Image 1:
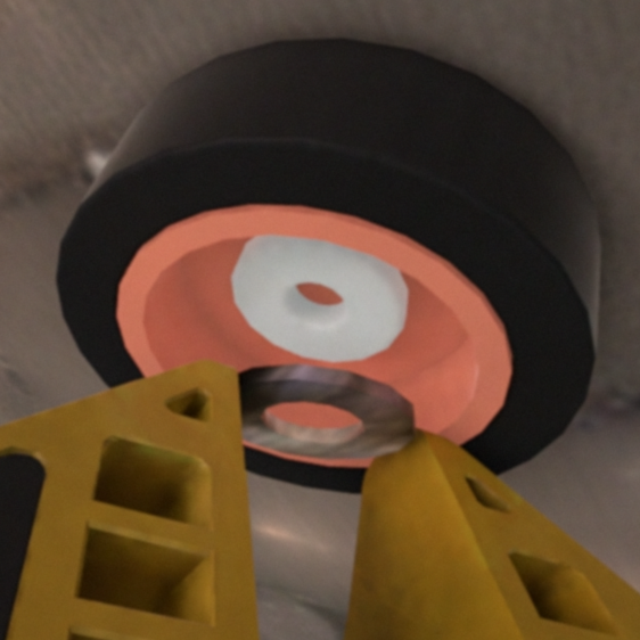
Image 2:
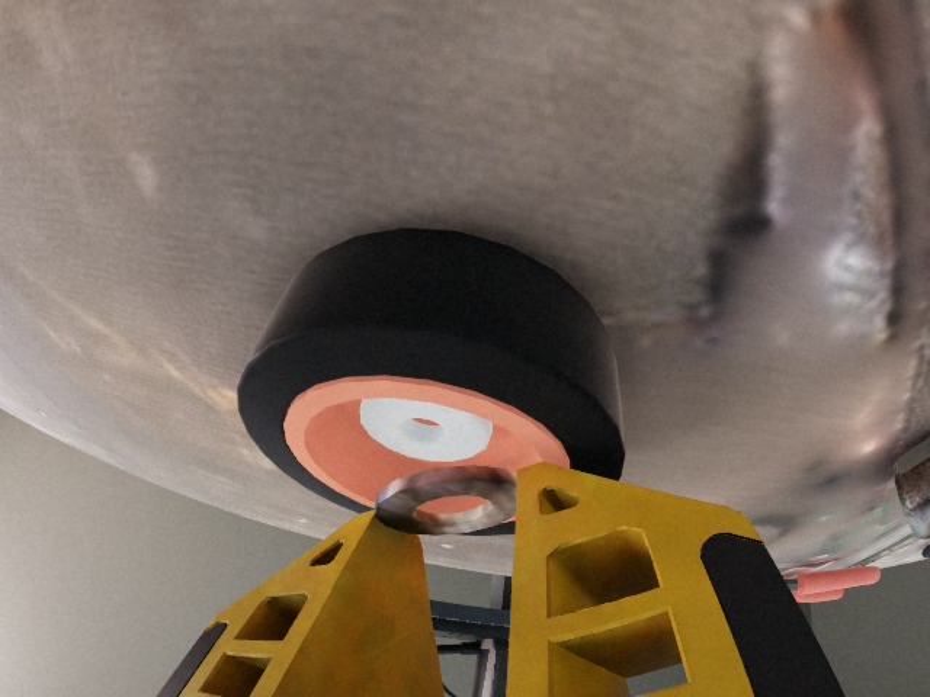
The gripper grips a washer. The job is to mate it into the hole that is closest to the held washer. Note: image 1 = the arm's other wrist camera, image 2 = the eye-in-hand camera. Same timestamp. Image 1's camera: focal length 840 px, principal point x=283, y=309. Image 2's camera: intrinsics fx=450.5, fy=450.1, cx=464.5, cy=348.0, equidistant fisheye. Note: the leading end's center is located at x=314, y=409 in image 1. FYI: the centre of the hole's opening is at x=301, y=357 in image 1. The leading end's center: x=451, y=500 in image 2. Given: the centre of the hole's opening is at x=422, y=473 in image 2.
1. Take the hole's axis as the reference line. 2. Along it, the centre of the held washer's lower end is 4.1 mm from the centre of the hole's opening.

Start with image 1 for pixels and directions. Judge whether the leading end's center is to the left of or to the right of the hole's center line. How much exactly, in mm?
3.6 mm right
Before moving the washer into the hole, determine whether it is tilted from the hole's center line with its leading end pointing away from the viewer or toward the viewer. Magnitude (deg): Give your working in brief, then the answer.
If it were straight, the washer would be seen about 57° from end-on
It's seen about 67° from end-on
Its tail end leans 67 - 57 = 10° away from the viewer, so its leading end points toward the viewer
=> 10° toward
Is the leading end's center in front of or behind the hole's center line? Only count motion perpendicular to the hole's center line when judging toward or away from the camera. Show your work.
Image 1: leading end at x=314, y=409, hole at x=301, y=357
Image 2: leading end at x=451, y=500, hole at x=422, y=473
Let g be the gap along the axis, d the offset away from image 1's camera, and s the offset to the right in image 1
s ≈ 3.6 mm
In image 1 it looks 5.8 mm out along the axis: 0.81 g + 0.59 d - 0.01 s = 5.8
In image 2 it looks 5.6 mm across the axis (right is positive): 0.82 d + 0.58 s = 5.6
Solving: g = 4.1 mm, d = 4.3 mm
=> behind
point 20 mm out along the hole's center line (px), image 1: x=257, y=491
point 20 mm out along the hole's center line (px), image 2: x=402, y=585
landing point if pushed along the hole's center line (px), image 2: x=454, y=478
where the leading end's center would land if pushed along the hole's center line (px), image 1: x=321, y=384
